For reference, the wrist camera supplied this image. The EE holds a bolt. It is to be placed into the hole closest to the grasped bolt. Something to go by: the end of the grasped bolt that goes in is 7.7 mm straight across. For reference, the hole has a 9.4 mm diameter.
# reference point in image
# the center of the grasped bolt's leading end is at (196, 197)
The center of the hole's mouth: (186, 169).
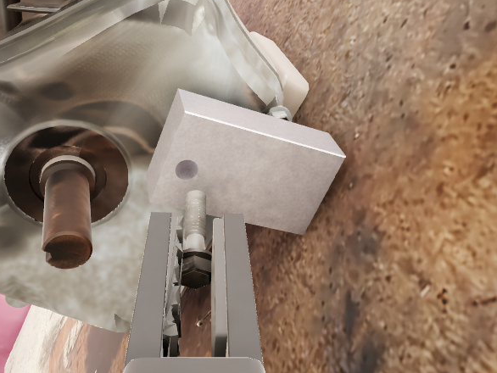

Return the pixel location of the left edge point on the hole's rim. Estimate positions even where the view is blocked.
(175, 172)
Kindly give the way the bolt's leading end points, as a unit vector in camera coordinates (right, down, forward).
[-0.04, -0.70, 0.71]
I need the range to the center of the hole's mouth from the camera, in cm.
23.0 cm
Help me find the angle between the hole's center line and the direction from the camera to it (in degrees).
32 degrees
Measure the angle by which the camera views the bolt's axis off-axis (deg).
47 degrees
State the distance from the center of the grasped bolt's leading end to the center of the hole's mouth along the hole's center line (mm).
21 mm
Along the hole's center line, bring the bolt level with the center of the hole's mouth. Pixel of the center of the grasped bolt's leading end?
(188, 169)
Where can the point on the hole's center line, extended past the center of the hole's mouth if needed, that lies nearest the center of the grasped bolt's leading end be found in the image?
(193, 198)
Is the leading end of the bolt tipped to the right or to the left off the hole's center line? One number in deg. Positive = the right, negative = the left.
11
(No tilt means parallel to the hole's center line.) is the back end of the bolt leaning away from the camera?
yes
